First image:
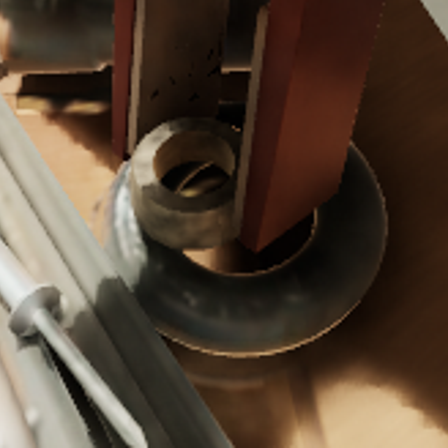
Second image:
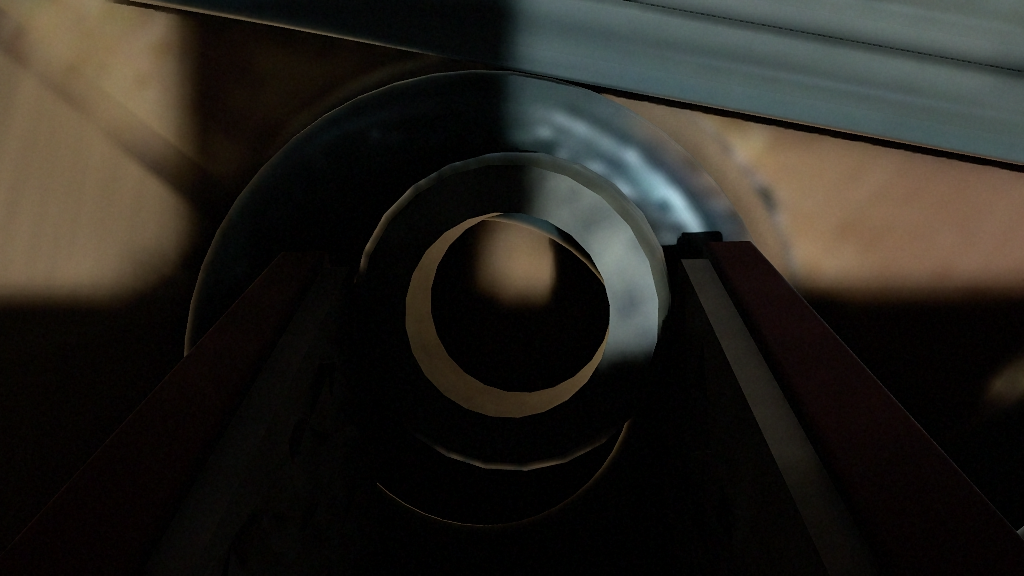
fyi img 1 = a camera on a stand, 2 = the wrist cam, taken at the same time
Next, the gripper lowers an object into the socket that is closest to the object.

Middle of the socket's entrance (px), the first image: [240, 194]
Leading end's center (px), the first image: [195, 192]
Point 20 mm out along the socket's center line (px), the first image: [232, 118]
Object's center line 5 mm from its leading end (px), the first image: [194, 174]
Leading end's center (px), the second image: [520, 302]
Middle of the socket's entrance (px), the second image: [471, 382]
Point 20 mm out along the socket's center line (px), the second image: [429, 434]
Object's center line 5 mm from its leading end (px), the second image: [512, 310]
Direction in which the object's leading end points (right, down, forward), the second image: [0.12, -0.09, 0.99]
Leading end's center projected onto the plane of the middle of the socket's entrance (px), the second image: [523, 299]
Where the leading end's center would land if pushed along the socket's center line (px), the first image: [197, 205]
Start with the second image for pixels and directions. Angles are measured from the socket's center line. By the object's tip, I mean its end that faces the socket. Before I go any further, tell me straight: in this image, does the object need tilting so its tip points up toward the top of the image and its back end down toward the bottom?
No
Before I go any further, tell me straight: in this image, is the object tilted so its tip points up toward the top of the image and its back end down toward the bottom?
Yes
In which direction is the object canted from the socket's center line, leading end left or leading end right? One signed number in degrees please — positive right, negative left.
2.4
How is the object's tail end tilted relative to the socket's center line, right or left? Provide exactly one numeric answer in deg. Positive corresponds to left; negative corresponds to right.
2.4
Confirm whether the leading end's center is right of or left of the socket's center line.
Right
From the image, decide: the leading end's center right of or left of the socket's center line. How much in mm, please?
Right, 4.2 mm
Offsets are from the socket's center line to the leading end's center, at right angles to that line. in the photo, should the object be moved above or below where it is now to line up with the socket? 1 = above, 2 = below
2
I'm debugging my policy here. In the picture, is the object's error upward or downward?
Upward
